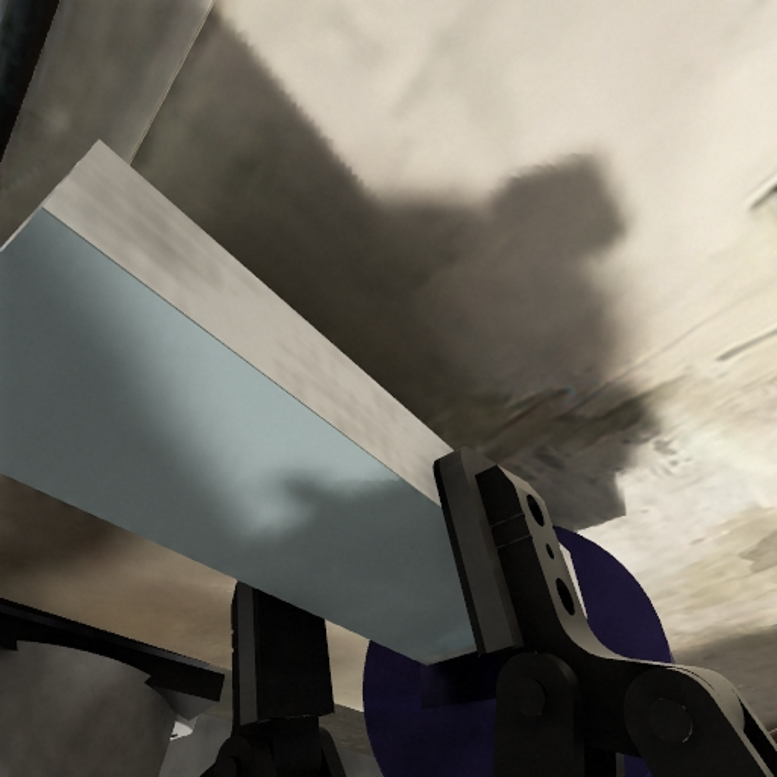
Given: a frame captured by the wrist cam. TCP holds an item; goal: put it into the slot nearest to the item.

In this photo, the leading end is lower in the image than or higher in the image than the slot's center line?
higher
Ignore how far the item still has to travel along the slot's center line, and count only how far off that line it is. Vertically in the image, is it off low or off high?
High
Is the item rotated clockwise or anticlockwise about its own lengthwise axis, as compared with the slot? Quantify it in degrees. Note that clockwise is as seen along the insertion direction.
anticlockwise, 1°
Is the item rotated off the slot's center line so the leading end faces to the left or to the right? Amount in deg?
right, 12°
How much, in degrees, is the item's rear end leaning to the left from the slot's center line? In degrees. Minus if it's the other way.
+12
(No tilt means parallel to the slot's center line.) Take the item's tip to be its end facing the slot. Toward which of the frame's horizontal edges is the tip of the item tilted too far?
Toward the top edge
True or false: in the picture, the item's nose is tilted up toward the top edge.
True
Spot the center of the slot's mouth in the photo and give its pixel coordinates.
(499, 657)
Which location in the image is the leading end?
(496, 609)
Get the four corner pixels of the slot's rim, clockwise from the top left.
(419, 636), (578, 606), (596, 683), (421, 709)
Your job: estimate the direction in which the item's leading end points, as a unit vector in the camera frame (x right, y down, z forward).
[0.61, 0.54, 0.57]
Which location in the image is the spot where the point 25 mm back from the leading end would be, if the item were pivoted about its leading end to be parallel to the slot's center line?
(465, 568)
